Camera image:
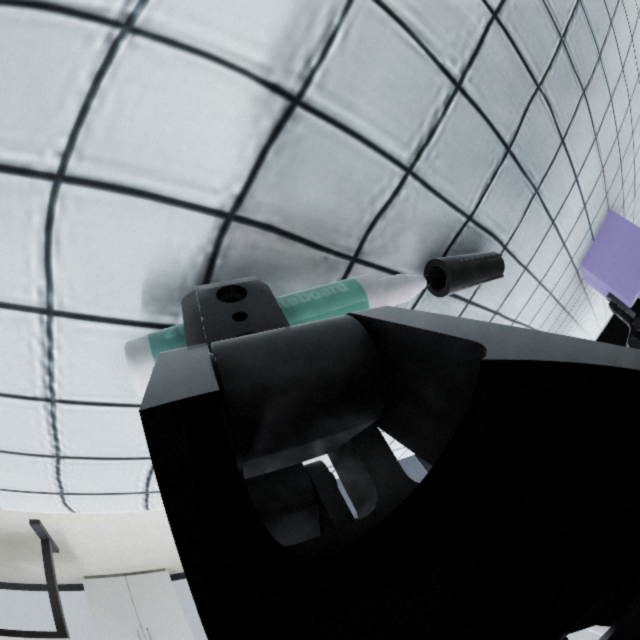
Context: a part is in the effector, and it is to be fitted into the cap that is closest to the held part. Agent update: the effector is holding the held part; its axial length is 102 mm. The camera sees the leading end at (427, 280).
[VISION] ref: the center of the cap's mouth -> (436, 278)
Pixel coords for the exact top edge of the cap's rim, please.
(433, 265)

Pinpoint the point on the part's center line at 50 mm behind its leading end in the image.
(311, 315)

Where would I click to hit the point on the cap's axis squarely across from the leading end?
(420, 282)

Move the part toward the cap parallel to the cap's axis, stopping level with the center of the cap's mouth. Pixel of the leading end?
(443, 276)

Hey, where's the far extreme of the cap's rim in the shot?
(428, 280)

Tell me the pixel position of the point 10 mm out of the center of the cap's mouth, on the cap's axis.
(419, 282)

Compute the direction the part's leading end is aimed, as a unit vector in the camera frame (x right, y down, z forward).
[0.85, -0.27, 0.45]

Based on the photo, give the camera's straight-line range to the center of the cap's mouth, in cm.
13.4 cm

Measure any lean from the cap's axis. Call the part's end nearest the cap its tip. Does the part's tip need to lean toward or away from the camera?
It needs to lean toward the camera.

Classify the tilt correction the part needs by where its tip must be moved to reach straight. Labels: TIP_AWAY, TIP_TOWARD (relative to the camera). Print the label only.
TIP_TOWARD

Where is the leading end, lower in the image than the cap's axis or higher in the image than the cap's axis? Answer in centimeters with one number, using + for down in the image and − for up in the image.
0.0

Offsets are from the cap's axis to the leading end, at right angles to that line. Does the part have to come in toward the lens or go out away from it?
out

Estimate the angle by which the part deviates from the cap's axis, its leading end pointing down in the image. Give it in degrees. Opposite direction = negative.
-2

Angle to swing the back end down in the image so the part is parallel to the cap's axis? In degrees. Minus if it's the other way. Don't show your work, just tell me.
-2
